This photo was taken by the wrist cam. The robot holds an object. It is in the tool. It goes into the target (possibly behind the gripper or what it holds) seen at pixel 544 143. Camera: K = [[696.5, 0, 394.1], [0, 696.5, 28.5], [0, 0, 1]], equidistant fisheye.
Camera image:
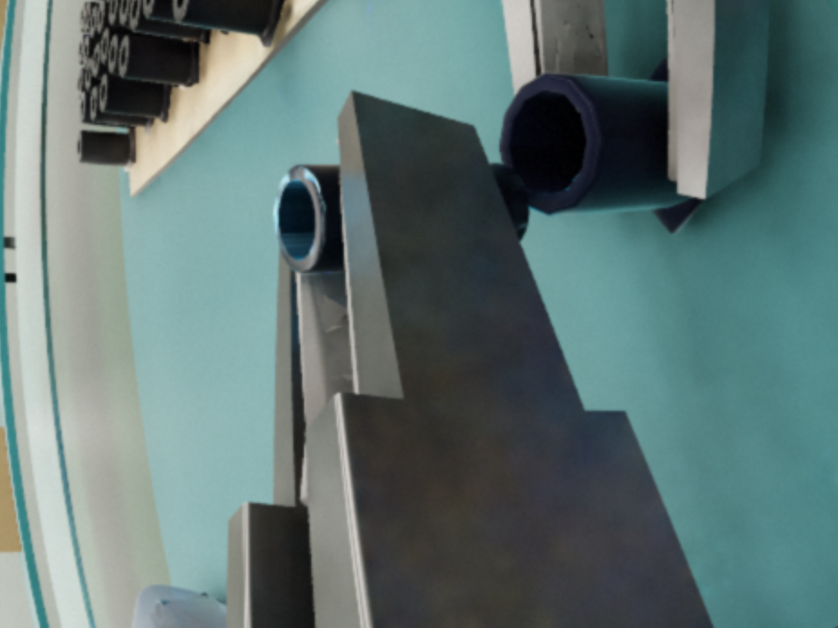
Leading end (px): [499, 208]
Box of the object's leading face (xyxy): [469, 162, 532, 253]
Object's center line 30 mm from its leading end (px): [304, 219]
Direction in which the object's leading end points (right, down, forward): [0.82, 0.11, 0.56]
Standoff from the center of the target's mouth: 1.1 mm
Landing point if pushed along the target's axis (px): [505, 207]

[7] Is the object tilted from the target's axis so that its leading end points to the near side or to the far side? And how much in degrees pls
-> Far side, 1 degree

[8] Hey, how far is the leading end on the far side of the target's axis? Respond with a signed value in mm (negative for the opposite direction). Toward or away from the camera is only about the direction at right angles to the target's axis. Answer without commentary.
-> 7.7

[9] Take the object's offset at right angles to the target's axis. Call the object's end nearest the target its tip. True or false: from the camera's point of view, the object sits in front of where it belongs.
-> False

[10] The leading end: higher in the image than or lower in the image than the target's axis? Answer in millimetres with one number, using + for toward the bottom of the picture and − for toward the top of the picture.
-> 8.6

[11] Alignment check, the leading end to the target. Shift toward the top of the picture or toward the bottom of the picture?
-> Up

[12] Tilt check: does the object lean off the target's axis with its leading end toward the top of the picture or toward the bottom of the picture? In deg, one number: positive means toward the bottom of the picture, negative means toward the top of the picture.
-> -1
